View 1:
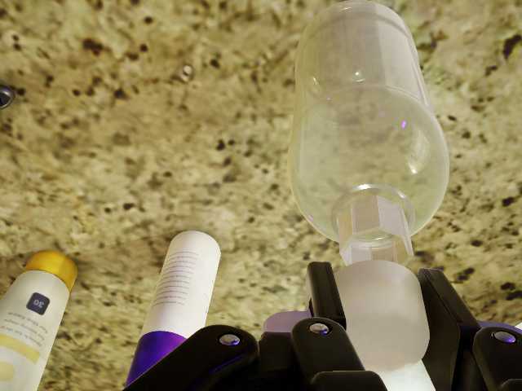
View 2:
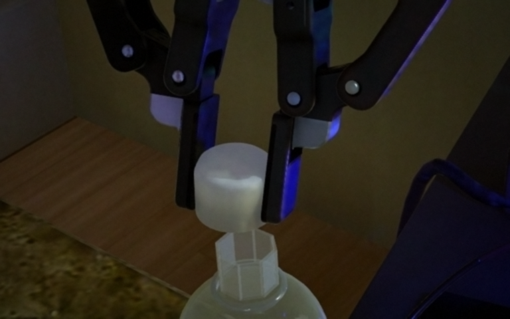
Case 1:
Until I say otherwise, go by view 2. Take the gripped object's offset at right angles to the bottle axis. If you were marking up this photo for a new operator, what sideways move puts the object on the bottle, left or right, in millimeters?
Right, 2.7 mm
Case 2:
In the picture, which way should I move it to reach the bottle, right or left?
right
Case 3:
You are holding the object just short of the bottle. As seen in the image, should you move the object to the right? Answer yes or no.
Yes
